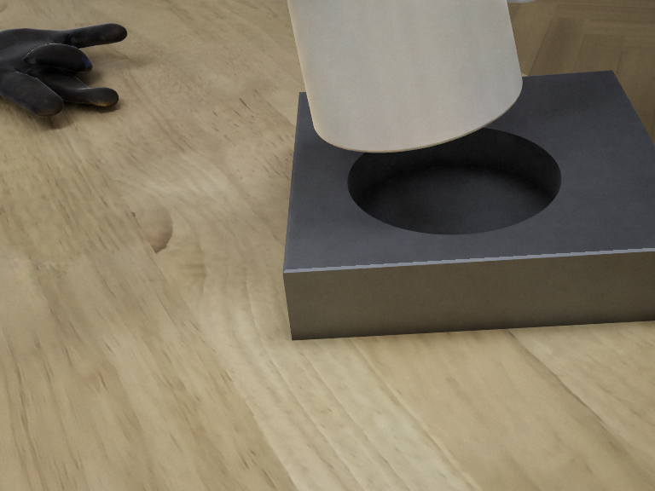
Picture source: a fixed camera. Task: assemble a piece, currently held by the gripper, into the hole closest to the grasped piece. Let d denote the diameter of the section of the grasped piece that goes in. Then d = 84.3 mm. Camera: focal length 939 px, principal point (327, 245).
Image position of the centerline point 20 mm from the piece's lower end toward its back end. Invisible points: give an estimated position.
(406, 55)
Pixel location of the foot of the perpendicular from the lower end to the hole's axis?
(452, 105)
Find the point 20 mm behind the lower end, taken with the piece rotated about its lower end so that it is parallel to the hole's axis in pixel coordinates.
(414, 55)
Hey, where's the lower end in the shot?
(416, 101)
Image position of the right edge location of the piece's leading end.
(522, 82)
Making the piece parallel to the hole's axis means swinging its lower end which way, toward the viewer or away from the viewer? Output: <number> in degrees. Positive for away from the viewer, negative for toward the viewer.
+1
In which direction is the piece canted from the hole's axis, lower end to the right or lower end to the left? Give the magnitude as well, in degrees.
9° right
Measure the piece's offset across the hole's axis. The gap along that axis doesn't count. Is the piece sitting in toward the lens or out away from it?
out
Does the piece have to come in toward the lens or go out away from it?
in
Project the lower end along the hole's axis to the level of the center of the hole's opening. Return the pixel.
(418, 171)
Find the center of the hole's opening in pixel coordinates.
(452, 175)
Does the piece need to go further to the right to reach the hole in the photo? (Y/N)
Y
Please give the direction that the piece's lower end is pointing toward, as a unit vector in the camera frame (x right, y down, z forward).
[0.23, 0.82, 0.53]
